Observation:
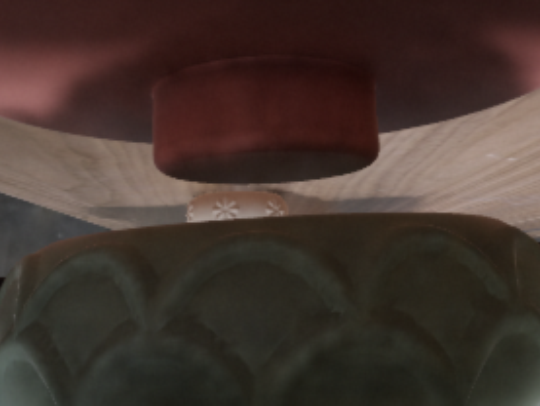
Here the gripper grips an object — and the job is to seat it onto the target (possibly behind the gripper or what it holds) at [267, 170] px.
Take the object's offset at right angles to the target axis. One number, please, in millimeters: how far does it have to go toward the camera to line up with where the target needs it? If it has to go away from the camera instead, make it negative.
+16.7 mm
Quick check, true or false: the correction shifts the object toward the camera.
True
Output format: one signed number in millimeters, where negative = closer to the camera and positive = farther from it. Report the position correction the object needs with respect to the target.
-16.7
